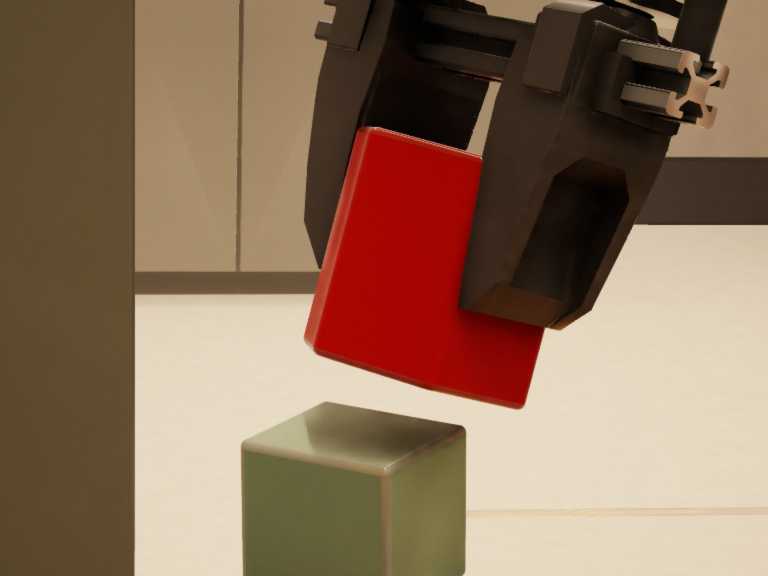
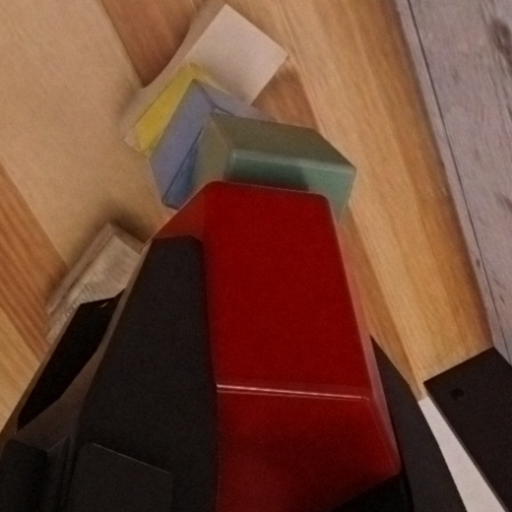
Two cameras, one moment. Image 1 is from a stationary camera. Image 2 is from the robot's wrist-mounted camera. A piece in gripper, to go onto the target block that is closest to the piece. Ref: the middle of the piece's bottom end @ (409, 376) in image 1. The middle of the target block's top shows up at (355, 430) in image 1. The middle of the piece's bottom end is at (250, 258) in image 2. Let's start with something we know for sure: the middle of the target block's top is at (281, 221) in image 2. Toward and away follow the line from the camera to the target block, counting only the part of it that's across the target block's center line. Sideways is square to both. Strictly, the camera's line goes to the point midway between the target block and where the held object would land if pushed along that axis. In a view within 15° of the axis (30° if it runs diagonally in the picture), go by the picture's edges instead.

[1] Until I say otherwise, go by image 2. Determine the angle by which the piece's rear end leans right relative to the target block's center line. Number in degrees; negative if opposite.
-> -16
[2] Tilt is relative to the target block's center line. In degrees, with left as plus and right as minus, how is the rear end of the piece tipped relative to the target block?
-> +16°
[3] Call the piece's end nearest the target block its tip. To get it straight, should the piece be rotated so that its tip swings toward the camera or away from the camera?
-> Away from the camera
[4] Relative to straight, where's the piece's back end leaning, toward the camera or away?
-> It's leaning away from the camera.
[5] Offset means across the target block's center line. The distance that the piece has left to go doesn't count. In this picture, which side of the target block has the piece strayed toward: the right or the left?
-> It has strayed toward the left.
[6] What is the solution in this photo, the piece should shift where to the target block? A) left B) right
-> B
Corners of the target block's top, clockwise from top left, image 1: (237, 437), (324, 396), (470, 424), (389, 468)
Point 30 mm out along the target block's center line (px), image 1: (359, 262)
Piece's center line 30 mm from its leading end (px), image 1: (457, 208)
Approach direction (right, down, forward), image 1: [-0.03, 0.97, 0.25]
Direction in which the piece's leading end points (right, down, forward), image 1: [-0.27, 0.96, 0.03]
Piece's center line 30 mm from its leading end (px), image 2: (255, 403)
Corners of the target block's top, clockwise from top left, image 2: (230, 149), (361, 169), (326, 285), (199, 275)
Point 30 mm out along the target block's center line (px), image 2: (327, 303)
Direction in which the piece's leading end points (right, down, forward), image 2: [-0.07, -0.54, 0.84]
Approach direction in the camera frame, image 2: [-0.27, -0.29, 0.92]
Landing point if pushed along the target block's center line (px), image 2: (240, 233)
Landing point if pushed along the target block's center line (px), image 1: (407, 433)
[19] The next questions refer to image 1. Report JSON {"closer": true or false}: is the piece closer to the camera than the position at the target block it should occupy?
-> {"closer": true}
